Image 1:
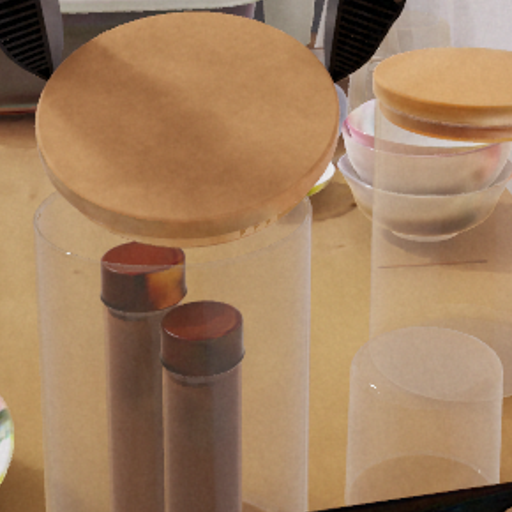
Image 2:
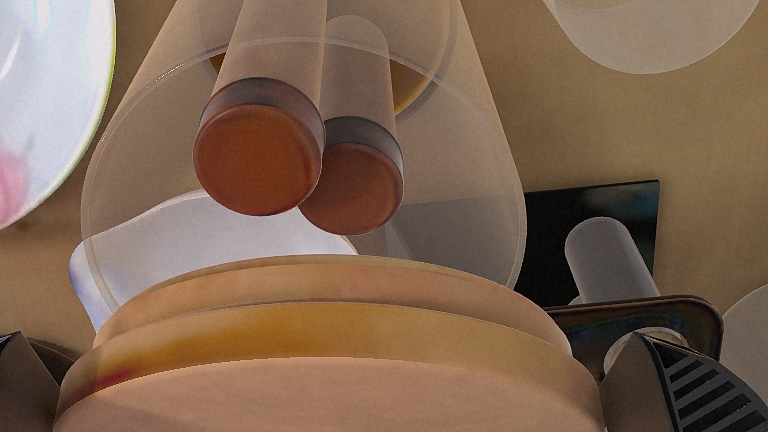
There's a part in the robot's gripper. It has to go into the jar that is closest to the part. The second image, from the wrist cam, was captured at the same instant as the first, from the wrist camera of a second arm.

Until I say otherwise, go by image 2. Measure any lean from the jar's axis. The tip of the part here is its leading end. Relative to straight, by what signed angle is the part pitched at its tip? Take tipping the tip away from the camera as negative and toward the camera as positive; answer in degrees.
+27°

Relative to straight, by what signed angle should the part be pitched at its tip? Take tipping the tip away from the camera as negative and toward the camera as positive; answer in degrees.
-27°

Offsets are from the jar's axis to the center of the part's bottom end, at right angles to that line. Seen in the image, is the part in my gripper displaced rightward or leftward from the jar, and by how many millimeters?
Rightward, 7 mm

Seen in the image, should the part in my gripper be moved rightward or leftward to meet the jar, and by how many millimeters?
Leftward, 7 mm

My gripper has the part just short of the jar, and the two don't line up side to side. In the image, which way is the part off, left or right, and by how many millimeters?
Right, 7 mm

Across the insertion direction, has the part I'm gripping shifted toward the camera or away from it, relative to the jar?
It has shifted away from the camera.

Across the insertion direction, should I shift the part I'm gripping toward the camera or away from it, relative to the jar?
I should shift it toward the camera.

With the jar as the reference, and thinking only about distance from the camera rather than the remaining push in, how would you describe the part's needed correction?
Closer to the camera
